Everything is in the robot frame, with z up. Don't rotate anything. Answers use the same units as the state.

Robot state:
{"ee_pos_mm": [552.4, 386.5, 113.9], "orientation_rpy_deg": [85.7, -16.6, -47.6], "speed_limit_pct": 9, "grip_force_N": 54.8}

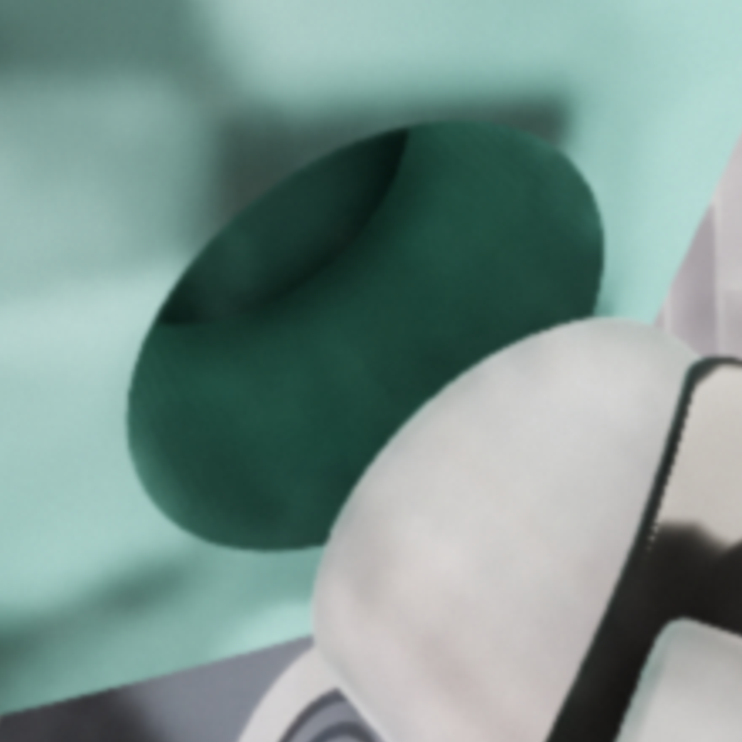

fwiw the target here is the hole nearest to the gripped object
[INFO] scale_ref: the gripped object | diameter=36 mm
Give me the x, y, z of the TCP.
[552.4, 386.5, 113.9]
